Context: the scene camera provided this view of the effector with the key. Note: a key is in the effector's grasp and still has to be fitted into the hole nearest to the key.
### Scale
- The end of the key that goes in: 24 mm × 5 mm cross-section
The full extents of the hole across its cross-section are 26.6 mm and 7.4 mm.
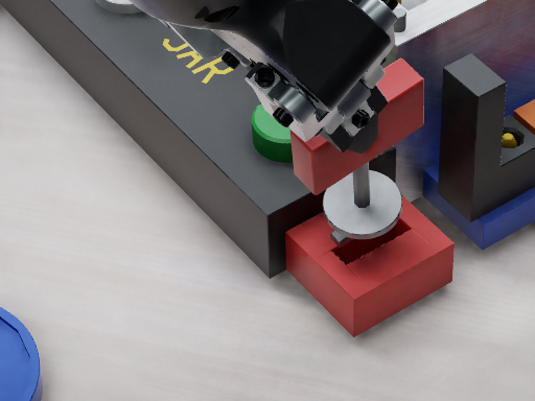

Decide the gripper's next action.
Swing the key's tail end 10.0° away from the viewer, pivoting on its leading end. Move the key 0.0027 m to the right and 0.0010 m toward the viewer. Then slide it straight in.

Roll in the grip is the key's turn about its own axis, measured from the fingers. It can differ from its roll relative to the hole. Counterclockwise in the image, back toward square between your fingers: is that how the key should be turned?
Yes

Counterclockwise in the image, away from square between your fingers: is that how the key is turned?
No

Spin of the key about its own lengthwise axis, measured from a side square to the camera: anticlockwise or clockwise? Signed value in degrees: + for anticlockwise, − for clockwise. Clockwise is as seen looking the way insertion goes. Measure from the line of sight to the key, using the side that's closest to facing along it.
35.7

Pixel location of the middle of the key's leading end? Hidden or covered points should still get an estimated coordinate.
(363, 227)

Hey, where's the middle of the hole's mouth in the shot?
(371, 239)

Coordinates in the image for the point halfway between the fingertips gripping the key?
(357, 136)

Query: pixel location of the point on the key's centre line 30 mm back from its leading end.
(361, 175)

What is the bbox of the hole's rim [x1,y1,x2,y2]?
[332, 215, 410, 264]

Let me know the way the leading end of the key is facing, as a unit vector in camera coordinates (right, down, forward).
[0.07, 0.57, 0.82]
